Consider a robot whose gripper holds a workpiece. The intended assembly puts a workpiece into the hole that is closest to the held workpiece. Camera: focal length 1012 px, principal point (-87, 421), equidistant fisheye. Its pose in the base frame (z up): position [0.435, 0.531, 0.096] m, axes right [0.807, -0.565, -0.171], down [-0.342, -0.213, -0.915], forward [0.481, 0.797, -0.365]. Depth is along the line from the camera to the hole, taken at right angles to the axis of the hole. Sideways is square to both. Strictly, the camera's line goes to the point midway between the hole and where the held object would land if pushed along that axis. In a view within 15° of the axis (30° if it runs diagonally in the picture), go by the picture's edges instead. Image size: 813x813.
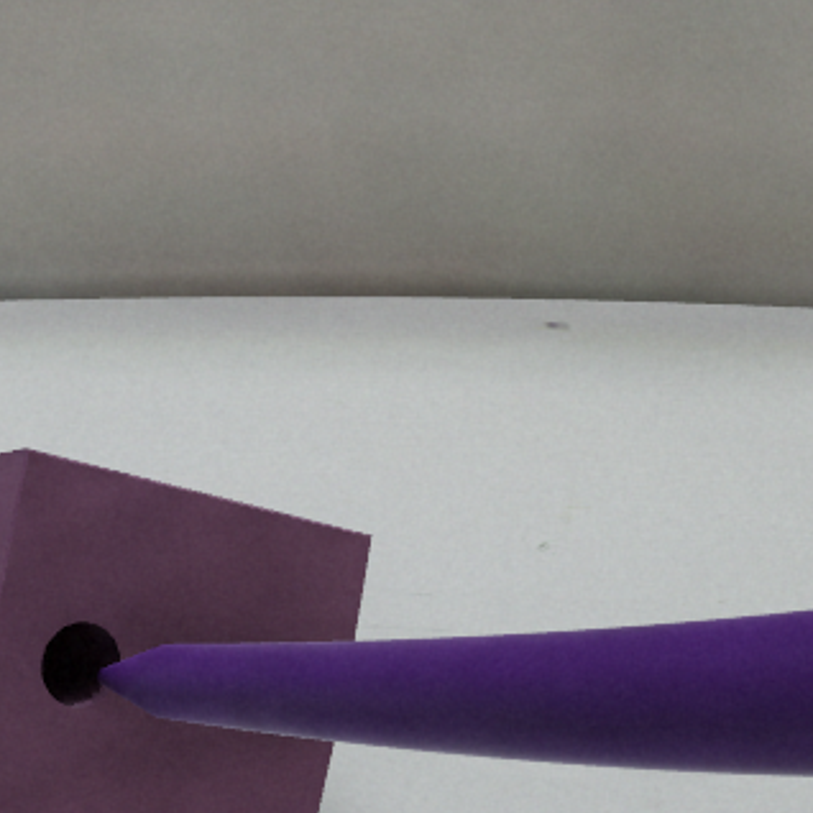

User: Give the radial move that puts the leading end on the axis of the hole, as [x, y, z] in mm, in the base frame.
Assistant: [-0.1, 0.3, 0.6]
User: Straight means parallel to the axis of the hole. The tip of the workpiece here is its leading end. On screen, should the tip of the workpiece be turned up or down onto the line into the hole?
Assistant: up
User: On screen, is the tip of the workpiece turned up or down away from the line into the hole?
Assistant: down
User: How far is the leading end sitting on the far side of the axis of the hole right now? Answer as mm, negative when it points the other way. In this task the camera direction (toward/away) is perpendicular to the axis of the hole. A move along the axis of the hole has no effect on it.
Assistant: 0.5
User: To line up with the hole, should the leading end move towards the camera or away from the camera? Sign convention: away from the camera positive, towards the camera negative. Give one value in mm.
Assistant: -0.5
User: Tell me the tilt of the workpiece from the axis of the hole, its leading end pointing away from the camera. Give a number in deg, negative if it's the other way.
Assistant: 4.1
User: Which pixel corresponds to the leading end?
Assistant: (104, 676)
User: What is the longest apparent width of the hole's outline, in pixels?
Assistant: 87 px
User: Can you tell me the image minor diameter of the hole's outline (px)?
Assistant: 77 px
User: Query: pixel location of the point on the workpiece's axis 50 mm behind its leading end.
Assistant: (505, 696)
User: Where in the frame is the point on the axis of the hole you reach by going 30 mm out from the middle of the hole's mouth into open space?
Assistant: (258, 716)
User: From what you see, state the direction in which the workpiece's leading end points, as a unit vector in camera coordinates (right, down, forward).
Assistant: [-0.21, 0.20, 0.96]
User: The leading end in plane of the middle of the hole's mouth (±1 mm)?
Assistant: No
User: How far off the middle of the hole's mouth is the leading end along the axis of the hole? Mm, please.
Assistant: 4.4 mm
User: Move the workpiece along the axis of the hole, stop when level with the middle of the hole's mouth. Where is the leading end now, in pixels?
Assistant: (84, 670)
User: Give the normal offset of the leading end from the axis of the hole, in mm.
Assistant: 0.7 mm
